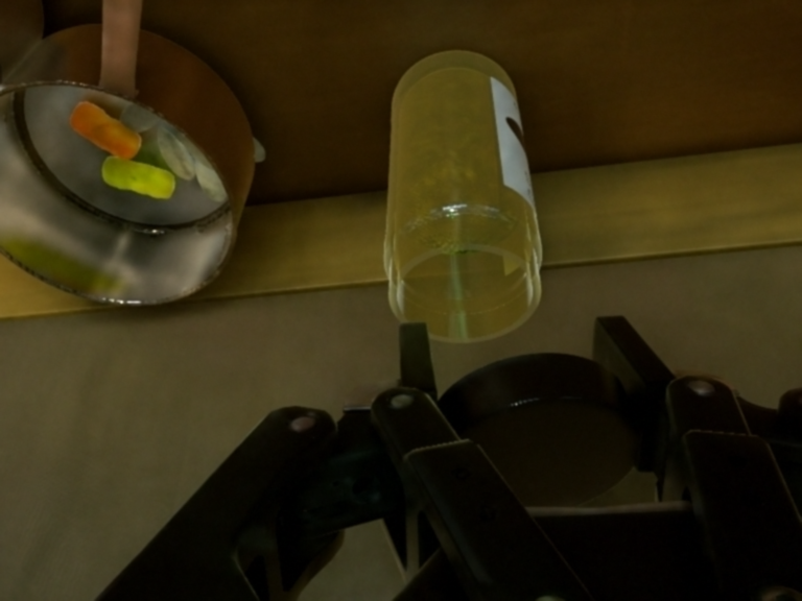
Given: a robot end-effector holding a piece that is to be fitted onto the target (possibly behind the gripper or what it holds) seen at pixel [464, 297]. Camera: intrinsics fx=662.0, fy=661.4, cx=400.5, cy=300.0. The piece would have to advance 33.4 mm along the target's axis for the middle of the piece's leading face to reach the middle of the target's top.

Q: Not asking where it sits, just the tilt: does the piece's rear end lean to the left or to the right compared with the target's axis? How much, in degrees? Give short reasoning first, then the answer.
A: Leading end at (526,418)
10 mm back along its center line: (536,456)
If it were straight, that would be at (531,459)
The difference has a component of 4.7 px to the right
At about 4.76 px/mm, that's 4.7 / 4.76 = 1.0 mm
Its rear end leans asin(1.0 / 10) = 6° that way, so its leading end points to the left
=> 6° right
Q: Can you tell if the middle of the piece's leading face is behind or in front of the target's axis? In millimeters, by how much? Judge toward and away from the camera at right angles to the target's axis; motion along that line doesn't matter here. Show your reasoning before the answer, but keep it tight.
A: Leading end at (526,418), target at (464,297)
Gap along the axis ≈ 33.4 mm
Pushed straight on, it lands at (513,304)
Its miss has a component of 11.2 px away from the viewer
Scale that way ≈ 2.53 px/mm
Offset = 11.2 / 2.53 = 4.4 mm
=> 4.4 mm behind
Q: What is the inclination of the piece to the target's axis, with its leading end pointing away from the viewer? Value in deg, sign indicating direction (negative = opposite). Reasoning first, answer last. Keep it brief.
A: If it were straight, the piece would be seen about 60° from end-on
It's seen about 55° from end-on
Its rear end leans 60 - 55 = 5° toward the viewer, so its leading end points away from the viewer
=> 5
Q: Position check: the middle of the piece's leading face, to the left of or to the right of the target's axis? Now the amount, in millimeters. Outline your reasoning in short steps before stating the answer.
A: Leading end at (526,418), target at (464,297)
Gap along the axis ≈ 33.4 mm
Pushed straight on, it lands at (513,304)
Its miss has a component of 48.1 px to the right
Scale that way ≈ 3.95 px/mm
Offset = 48.1 / 3.95 = 12.2 mm
=> 12.2 mm right
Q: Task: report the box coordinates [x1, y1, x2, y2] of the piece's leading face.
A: [429, 351, 625, 473]
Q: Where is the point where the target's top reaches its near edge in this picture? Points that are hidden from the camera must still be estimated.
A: (457,243)
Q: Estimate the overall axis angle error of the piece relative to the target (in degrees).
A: 8
